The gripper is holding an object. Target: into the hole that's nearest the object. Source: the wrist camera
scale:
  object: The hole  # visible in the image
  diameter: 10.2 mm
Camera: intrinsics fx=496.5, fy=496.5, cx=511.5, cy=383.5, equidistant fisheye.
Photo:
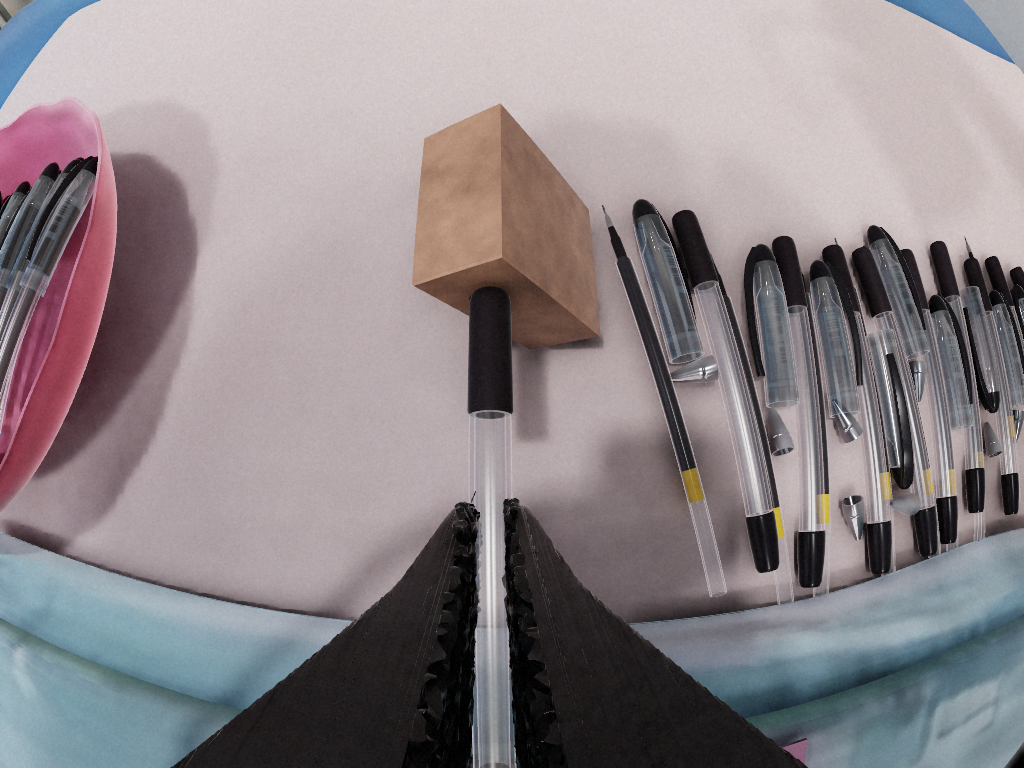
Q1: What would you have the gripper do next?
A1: Tilt the object's rear end 3 degrees to the far side, pivoting on its leading end. Shift the object 5 mm to the far side. Then guide it straight in.
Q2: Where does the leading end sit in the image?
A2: (490, 294)
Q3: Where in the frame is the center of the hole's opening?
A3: (490, 298)
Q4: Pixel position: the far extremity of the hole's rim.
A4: (490, 307)
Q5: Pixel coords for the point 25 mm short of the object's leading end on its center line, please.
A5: (490, 398)
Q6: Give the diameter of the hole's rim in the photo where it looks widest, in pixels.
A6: 42
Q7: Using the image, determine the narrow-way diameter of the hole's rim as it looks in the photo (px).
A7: 17
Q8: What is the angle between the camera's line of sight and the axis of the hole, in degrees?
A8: 66
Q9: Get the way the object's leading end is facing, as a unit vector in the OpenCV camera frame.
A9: [-0.01, -0.95, 0.30]
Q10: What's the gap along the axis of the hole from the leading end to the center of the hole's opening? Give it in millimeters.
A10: 1 mm
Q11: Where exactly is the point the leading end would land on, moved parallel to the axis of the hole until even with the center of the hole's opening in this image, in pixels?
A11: (490, 290)
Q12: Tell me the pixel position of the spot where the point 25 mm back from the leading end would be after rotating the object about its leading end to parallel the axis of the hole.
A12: (490, 400)
